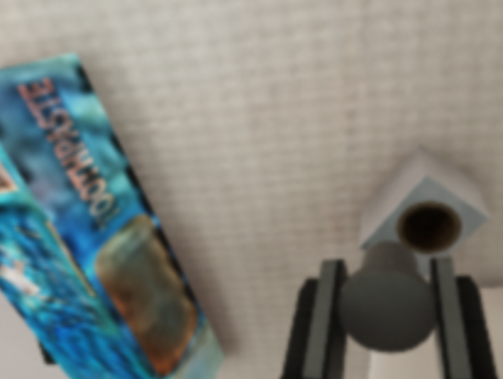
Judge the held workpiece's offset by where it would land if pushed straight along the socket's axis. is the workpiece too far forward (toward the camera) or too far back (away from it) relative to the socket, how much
too far forward, 4.8 mm
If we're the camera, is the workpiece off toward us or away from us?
toward us
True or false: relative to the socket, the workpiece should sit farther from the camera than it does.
True
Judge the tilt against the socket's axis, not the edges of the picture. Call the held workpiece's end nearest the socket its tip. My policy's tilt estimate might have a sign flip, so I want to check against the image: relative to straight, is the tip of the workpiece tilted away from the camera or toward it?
The tip is tilted away from the camera.
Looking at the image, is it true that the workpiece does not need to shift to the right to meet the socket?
No
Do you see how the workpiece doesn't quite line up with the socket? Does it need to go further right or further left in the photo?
It needs to go further right.
